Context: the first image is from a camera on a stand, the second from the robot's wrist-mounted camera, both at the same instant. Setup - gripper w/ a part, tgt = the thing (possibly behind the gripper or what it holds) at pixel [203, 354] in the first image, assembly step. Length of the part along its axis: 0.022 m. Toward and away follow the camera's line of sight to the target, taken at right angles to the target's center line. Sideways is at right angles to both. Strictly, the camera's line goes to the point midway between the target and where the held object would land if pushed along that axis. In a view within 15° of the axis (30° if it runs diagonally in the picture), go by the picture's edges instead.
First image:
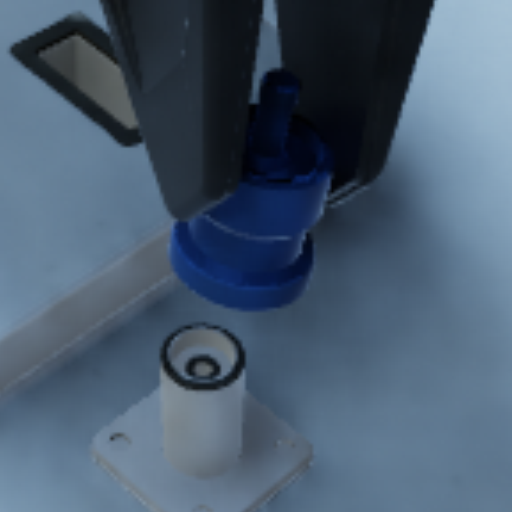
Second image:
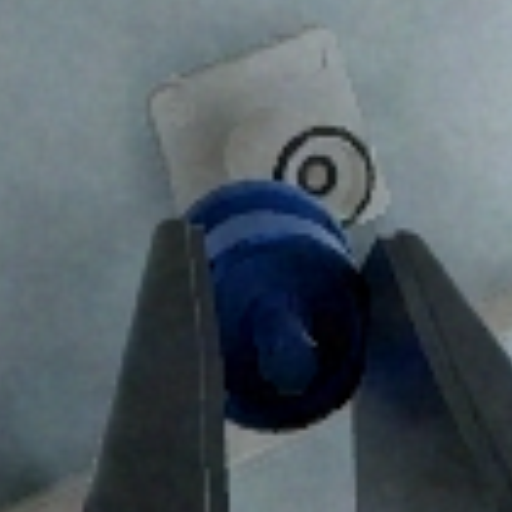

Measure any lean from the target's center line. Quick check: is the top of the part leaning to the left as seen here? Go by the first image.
No.
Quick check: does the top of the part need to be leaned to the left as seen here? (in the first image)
Yes.
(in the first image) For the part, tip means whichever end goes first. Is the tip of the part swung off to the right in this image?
No.
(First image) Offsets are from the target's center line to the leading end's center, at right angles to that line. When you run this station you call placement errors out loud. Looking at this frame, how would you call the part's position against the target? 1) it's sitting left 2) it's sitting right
2
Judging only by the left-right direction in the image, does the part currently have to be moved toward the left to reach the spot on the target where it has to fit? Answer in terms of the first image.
Yes
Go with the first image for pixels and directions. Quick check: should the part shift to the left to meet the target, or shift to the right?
It should shift to the left.
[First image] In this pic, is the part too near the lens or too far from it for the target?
Too far
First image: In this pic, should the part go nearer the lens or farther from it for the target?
Nearer
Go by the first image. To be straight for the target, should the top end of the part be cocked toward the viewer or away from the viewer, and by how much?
Toward the viewer, 7.1°
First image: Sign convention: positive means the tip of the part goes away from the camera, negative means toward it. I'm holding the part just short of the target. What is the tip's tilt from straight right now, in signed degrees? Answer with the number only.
-7.1
